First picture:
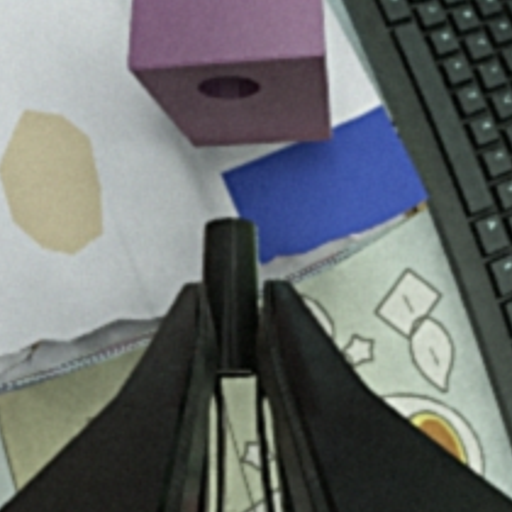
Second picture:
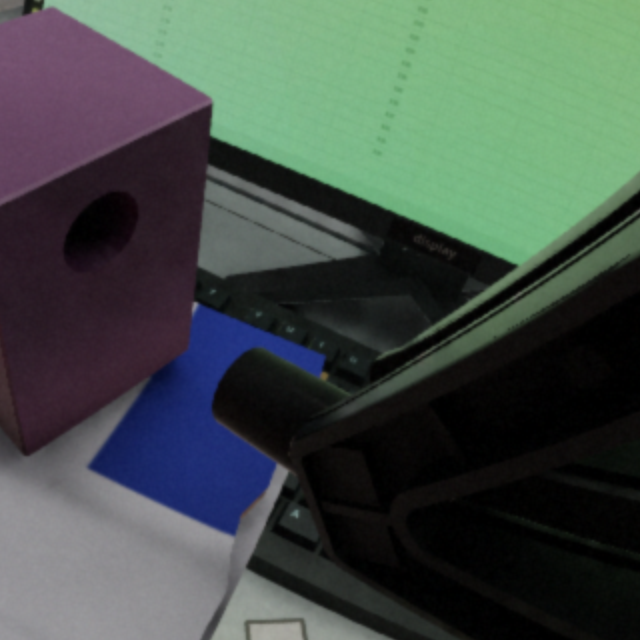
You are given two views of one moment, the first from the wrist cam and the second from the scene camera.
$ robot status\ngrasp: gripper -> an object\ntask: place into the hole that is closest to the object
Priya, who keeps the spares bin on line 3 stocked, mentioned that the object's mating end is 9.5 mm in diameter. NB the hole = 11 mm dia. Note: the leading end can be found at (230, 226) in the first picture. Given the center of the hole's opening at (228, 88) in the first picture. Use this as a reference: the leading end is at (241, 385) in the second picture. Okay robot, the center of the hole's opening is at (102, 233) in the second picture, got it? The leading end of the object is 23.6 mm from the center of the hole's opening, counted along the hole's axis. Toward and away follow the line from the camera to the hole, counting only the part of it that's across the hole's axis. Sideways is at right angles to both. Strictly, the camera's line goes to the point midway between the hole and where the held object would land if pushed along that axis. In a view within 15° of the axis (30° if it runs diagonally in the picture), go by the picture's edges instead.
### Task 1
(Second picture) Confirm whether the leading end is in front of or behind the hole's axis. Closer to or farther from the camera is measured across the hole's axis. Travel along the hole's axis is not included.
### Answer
behind
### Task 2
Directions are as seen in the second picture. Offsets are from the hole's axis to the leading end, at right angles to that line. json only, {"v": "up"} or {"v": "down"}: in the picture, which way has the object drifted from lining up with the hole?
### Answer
{"v": "down"}
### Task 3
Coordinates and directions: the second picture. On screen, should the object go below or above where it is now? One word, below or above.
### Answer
above
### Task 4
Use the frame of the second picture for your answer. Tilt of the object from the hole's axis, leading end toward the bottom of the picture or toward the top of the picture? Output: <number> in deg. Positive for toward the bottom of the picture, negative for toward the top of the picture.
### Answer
8
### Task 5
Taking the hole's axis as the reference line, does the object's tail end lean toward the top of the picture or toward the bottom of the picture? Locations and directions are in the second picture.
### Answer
up
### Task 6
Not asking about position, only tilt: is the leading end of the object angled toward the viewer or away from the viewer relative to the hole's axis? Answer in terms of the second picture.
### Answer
away
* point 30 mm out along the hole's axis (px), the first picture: (229, 261)
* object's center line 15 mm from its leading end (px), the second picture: (361, 457)
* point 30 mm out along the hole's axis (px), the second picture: (299, 396)
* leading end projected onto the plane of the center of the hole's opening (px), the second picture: (98, 261)
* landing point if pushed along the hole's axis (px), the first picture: (229, 96)
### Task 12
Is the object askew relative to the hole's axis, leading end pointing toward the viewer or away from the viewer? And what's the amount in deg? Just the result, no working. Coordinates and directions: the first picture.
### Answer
away, 12 degrees
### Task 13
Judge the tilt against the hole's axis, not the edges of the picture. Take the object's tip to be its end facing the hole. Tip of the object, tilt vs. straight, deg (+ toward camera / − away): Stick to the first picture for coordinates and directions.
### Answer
-12°
